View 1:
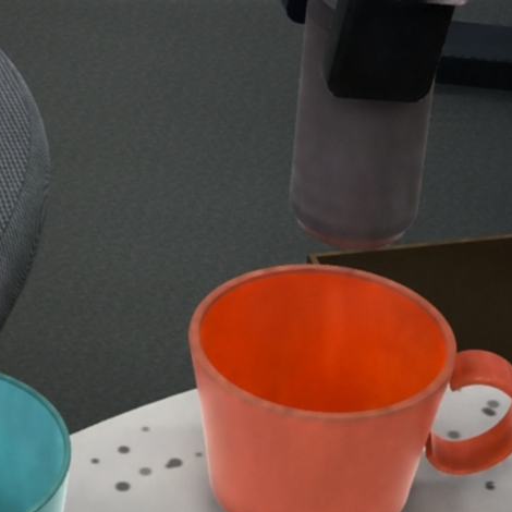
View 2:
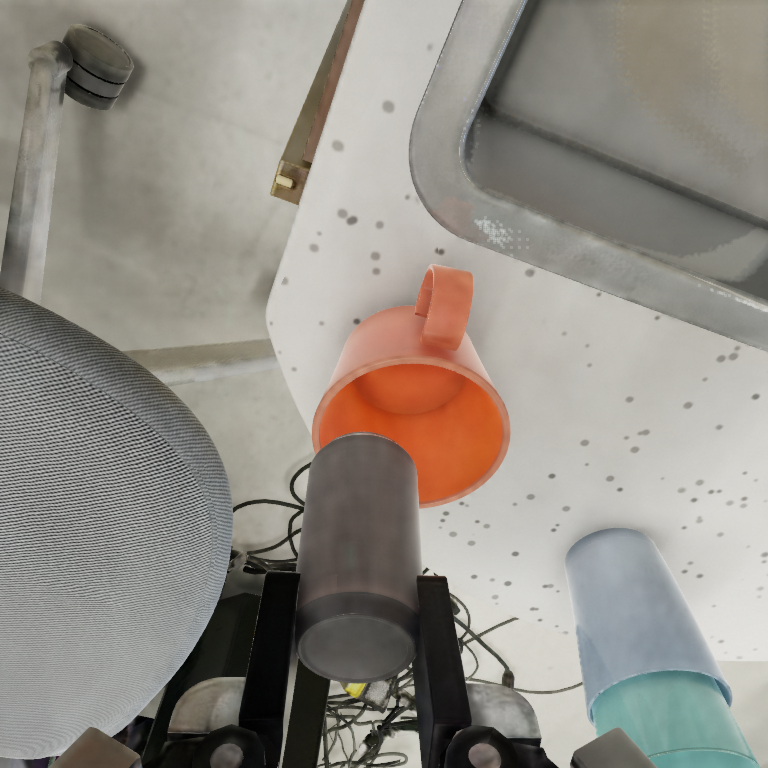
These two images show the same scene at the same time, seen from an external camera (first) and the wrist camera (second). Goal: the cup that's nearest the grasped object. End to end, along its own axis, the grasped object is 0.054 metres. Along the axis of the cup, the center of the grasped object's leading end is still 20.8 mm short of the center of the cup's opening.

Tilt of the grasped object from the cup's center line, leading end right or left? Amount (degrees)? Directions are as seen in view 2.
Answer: 0°
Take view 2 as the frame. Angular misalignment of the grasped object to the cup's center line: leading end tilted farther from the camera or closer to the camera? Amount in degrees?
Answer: 0°
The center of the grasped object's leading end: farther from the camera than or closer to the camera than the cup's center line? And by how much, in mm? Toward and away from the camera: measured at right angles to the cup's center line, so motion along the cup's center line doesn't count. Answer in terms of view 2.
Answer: closer, 8.7 mm
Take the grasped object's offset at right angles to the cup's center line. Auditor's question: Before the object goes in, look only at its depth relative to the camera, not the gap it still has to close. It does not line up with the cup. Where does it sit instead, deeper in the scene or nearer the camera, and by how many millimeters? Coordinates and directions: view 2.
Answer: Nearer the camera, 8.7 mm
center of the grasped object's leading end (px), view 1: (351, 220)
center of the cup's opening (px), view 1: (323, 336)
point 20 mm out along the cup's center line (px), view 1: (331, 259)
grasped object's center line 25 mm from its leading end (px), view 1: (362, 119)
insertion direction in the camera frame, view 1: [-0.07, 0.82, 0.56]
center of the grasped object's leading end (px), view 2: (363, 466)
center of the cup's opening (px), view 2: (410, 440)
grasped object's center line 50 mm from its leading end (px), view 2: (356, 634)
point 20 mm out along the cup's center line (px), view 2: (412, 488)
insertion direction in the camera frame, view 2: [0.01, -0.59, 0.81]
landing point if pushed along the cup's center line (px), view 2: (365, 416)
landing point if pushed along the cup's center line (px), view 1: (343, 299)
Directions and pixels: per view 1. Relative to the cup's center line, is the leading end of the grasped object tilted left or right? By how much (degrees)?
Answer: 0°
